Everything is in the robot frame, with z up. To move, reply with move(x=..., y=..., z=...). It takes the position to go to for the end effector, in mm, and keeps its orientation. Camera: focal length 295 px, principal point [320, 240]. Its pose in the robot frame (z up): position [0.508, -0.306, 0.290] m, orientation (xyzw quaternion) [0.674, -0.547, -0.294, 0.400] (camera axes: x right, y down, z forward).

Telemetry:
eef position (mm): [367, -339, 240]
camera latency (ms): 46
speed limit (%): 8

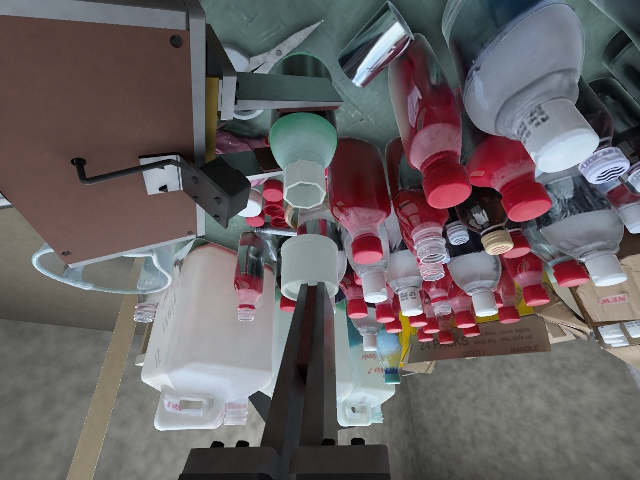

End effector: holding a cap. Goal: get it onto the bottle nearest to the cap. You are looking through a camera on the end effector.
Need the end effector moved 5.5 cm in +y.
move(x=367, y=-284, z=240)
